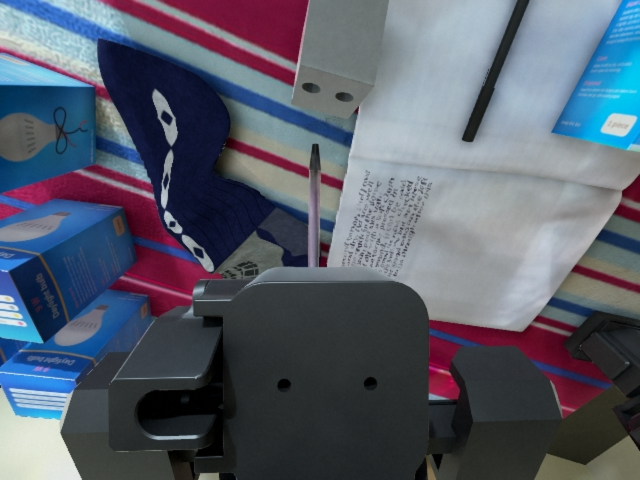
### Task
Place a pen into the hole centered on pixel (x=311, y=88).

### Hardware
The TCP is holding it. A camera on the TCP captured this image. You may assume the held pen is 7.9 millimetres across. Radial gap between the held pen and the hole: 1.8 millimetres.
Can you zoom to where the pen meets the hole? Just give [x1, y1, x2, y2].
[240, 60, 400, 220]
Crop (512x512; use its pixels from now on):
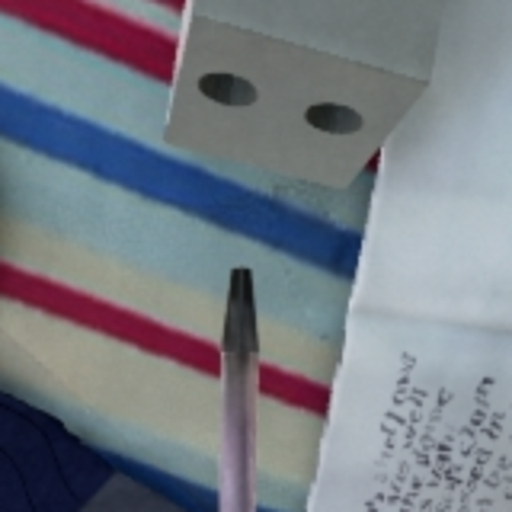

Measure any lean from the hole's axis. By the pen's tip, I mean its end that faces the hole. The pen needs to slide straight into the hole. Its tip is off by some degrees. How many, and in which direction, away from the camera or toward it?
9 degrees, toward the camera.

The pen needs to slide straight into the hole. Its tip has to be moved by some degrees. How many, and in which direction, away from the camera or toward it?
9 degrees, away from the camera.

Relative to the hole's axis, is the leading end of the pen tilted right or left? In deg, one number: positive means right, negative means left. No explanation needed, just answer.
-9

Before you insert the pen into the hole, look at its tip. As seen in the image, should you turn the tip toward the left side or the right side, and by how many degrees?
The right side, 9 degrees

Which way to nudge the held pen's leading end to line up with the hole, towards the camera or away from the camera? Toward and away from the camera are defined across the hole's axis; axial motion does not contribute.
towards

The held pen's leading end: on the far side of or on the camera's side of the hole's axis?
far side

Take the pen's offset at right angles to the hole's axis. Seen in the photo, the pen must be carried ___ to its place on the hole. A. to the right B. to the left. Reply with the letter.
B

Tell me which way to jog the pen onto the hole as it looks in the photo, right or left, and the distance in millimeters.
Left, 7.9 millimeters

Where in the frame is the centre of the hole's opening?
(227, 90)

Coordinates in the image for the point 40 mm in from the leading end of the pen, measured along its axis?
(238, 468)

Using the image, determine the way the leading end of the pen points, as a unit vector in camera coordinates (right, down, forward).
[0.02, -0.98, -0.20]

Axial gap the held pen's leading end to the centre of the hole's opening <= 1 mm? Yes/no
no

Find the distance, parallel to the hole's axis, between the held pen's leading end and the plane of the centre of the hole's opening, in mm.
29.3 mm

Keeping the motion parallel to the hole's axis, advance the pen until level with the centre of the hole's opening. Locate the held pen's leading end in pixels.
(265, 114)
